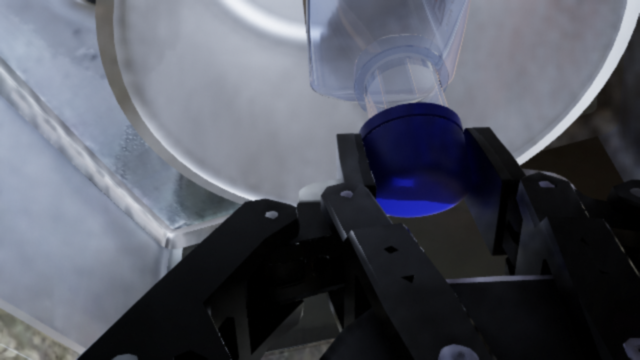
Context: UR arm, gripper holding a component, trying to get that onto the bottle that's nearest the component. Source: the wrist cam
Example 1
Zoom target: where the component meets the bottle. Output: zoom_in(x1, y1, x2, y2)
zoom_in(300, 20, 490, 210)
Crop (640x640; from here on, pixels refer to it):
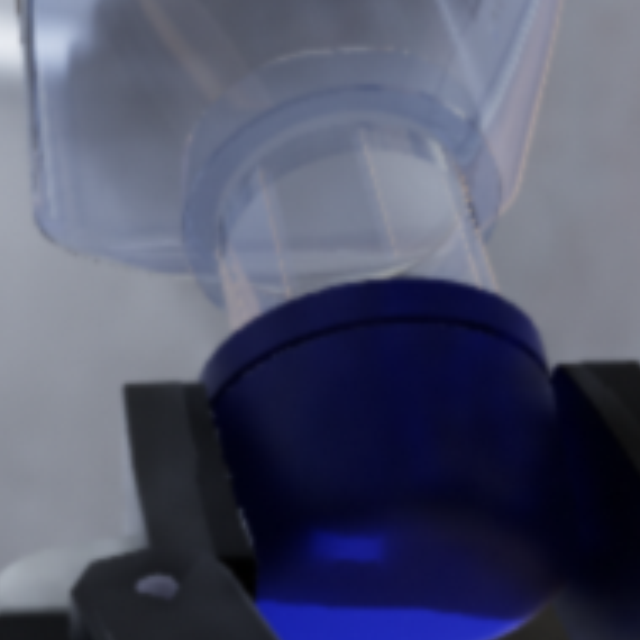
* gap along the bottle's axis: 5 mm
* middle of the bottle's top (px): x=379, y=362
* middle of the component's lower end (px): x=368, y=385
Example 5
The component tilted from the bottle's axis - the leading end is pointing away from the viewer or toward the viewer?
toward
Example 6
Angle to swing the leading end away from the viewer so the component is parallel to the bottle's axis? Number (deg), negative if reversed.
+9
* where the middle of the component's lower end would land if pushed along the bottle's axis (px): x=357, y=344
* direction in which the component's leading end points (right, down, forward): [-0.06, -0.86, 0.50]
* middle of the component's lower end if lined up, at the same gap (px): x=390, y=402
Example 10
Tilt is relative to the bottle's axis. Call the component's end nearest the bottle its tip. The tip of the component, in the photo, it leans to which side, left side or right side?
right
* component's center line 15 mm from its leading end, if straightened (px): x=400, y=509
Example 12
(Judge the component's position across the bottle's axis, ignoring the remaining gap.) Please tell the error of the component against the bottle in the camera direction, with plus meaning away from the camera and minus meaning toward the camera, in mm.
-3 mm
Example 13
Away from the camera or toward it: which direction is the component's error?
Toward the camera.
